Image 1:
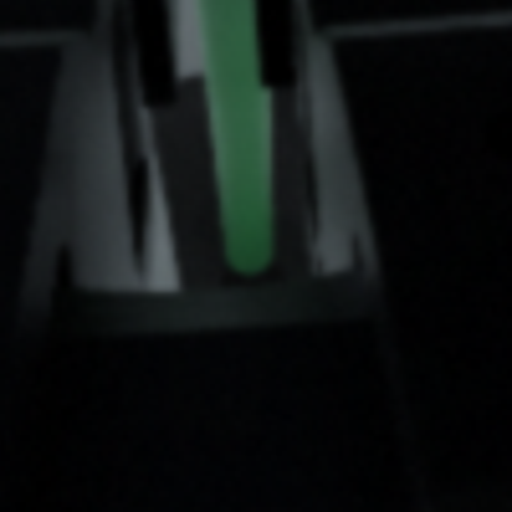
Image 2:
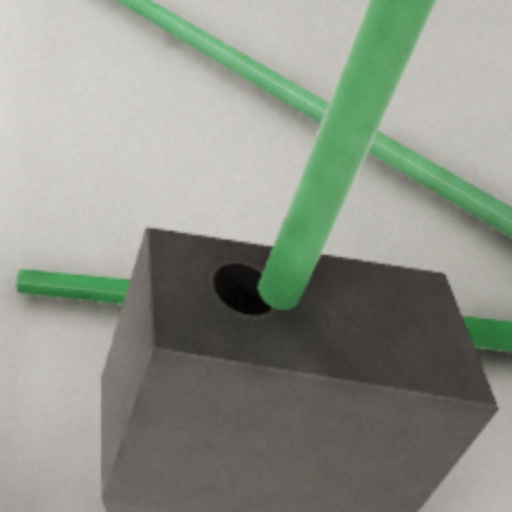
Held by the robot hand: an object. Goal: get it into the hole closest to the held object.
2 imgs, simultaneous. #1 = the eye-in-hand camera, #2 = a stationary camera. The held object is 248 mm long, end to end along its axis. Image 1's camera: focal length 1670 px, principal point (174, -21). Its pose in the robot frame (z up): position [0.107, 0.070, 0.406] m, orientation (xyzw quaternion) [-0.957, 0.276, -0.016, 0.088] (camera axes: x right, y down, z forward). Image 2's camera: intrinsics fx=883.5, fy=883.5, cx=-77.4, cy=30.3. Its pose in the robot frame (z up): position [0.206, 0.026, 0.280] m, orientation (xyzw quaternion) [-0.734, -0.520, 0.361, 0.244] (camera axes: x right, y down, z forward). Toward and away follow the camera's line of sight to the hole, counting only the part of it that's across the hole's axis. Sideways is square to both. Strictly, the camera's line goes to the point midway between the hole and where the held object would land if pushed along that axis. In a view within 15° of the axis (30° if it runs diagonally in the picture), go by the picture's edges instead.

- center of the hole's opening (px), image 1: (253, 288)
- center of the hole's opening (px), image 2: (244, 288)
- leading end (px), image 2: (278, 291)
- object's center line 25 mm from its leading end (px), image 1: (245, 211)
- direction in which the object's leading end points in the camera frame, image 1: [0.06, 0.40, 0.91]
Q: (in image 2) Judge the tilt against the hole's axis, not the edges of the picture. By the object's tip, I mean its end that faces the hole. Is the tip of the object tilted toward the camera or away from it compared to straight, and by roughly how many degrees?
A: Away from the camera, 8°
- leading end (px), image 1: (249, 251)
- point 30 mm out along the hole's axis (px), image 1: (223, 232)
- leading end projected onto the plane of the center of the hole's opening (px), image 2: (276, 296)
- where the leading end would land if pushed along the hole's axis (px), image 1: (250, 254)
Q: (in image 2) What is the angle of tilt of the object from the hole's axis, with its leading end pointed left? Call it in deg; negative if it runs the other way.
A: -1
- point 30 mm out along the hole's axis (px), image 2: (290, 179)
